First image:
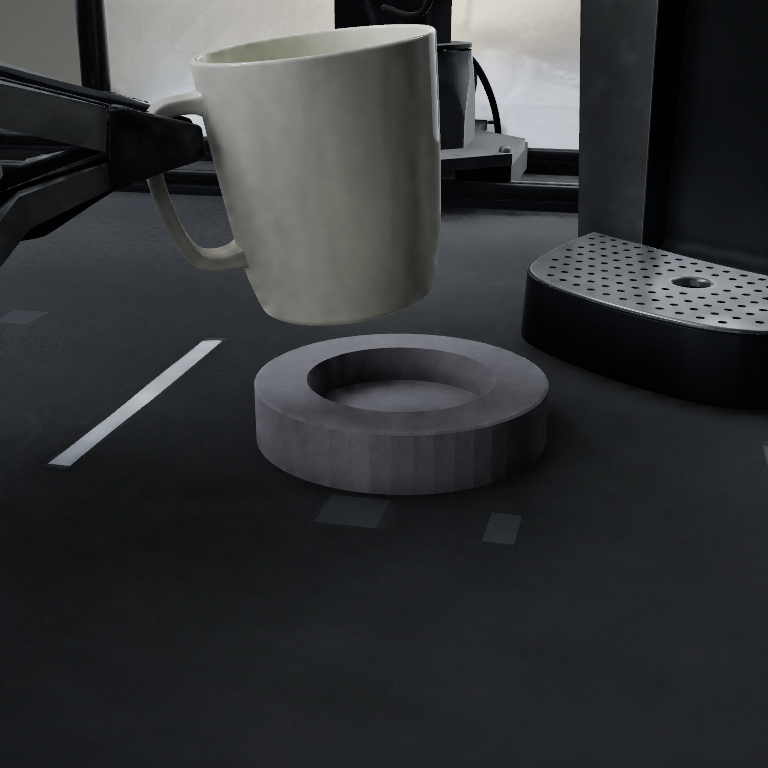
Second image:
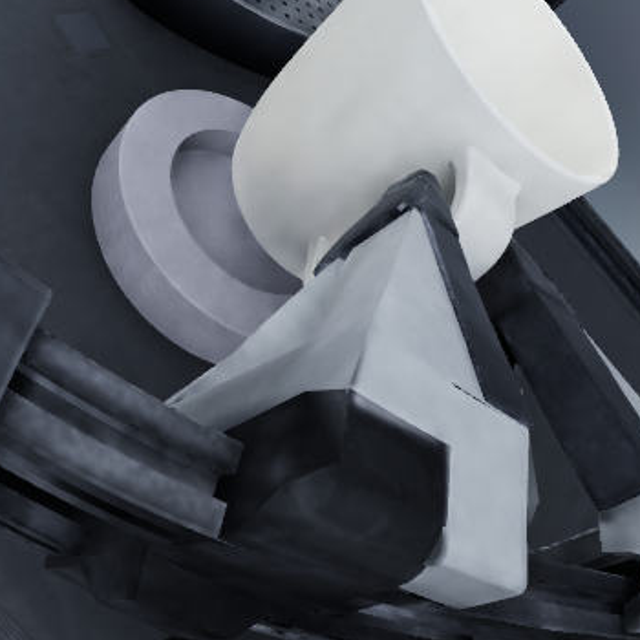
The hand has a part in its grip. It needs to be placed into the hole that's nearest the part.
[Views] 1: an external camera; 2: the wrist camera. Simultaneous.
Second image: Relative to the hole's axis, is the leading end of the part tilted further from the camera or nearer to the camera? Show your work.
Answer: If it were straight, the part would be seen about 55° from end-on
It's seen about 49° from end-on
Its rear end leans 55 - 49 = 6° nearer to the camera, so its leading end points further from the camera
Answer: Further

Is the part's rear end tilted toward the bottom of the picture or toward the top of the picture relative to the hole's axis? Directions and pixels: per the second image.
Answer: Down

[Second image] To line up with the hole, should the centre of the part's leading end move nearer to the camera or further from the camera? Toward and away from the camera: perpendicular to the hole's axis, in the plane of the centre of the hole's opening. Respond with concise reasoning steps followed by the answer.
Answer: The second image: leading end at (310, 201), hole at (254, 208)
The first image: leading end at (347, 297), hole at (401, 377)
Let g be the gap along the axis, d the offset away from the second image's camera, and s the offset downward in the second image
s ≈ 11.0 mm
In the second image it looks 14.2 mm out along the axis: 0.78 g + 0.63 d - 0.02 s = 14.2
In the first image it looks -19.0 mm across the axis (right is positive): 1.0 d - 0.08 s = -19.0
Solving: g = 33.1 mm, d = -18.1 mm
Answer: Further
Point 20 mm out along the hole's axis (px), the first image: (401, 325)
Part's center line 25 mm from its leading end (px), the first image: (338, 229)
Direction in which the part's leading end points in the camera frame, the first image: [0.12, 0.91, 0.39]
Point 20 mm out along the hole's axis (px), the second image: (286, 177)
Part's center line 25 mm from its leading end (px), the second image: (362, 164)
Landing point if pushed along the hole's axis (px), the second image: (250, 253)
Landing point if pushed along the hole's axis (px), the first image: (348, 385)

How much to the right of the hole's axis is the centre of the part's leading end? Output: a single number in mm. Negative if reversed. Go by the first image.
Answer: -19.2

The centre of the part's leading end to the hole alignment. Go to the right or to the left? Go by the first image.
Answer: Right
